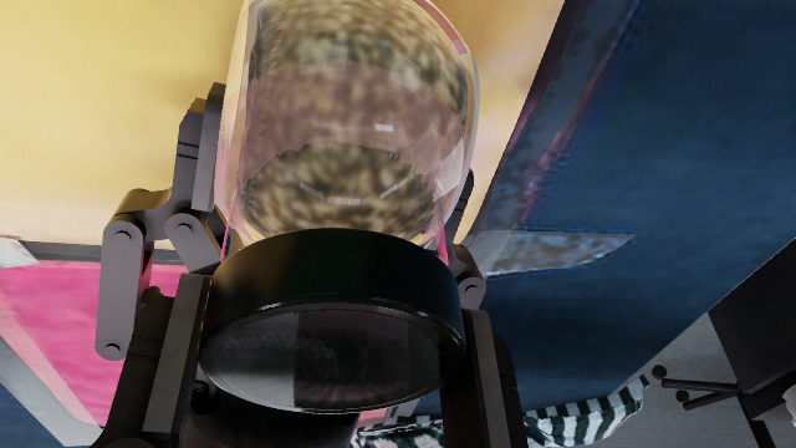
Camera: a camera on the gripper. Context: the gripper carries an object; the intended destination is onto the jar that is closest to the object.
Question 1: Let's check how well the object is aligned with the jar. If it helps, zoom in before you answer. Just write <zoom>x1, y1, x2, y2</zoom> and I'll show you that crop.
<zoom>120, 60, 480, 420</zoom>
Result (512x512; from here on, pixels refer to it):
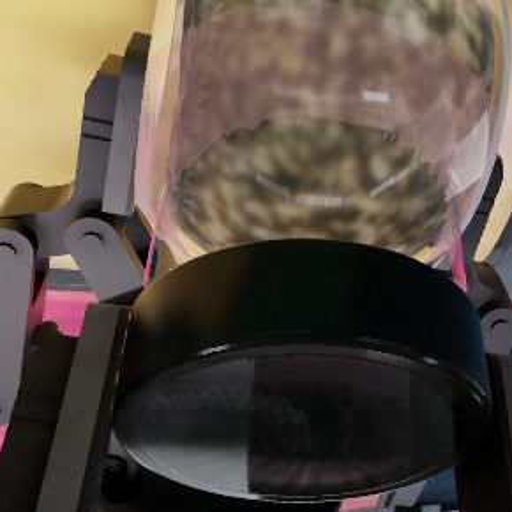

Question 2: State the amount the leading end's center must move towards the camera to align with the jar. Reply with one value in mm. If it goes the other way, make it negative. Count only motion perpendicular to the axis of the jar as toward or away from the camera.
3.3

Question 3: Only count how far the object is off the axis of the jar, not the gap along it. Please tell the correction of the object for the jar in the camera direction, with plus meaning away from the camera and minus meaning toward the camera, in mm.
-3.3 mm

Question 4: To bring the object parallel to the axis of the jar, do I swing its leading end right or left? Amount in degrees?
1 deg right
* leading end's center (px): (308, 344)
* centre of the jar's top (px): (309, 256)
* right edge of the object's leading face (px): (478, 346)
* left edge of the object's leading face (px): (128, 342)
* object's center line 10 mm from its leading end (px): (306, 393)
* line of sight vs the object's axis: 59 deg
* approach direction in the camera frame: [-0.04, -0.78, 0.62]
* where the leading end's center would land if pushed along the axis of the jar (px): (310, 265)
